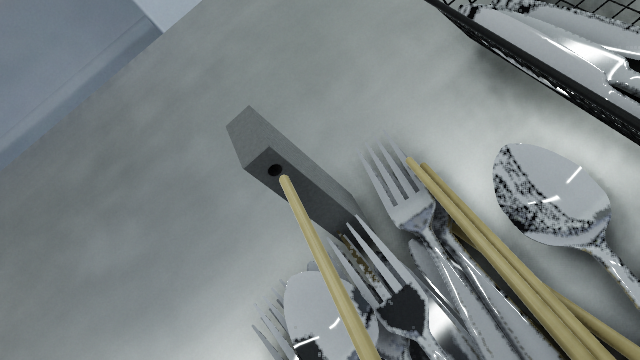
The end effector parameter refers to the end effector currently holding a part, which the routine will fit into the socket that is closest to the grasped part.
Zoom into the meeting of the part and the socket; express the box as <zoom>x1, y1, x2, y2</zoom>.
<zoom>220, 110, 330, 220</zoom>
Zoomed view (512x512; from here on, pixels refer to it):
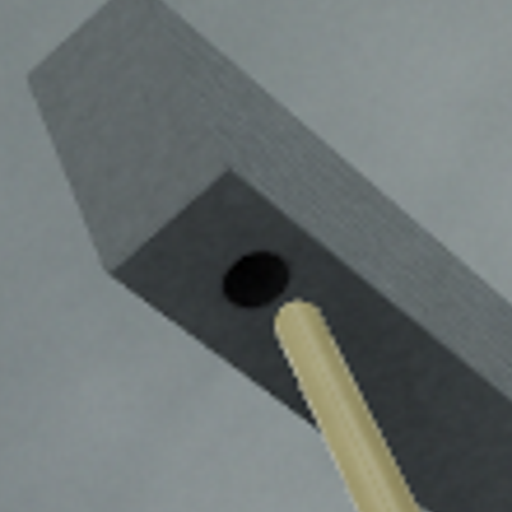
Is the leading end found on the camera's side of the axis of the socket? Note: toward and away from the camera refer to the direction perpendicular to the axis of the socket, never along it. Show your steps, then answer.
Leading end at x=292, y=312, socket at x=256, y=280
Gap along the axis ≈ 12.2 mm
Pushed straight in, it lands at x=252, y=228
Its miss has a component of 48.3 px towards the camera
Scale that way ≈ 8.58 px/mm
Offset = 48.3 / 8.58 = 5.6 mm
Answer: Yes
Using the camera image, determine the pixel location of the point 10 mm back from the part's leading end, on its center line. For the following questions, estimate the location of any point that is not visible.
x=332, y=394
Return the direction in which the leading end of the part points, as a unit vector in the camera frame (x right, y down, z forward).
[-0.37, -0.68, 0.64]
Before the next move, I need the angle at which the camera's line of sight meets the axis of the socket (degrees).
41
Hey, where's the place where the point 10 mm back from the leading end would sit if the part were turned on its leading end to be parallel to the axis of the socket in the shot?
x=328, y=385
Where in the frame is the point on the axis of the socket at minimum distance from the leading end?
x=296, y=364
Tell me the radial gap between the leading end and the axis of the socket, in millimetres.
5.9
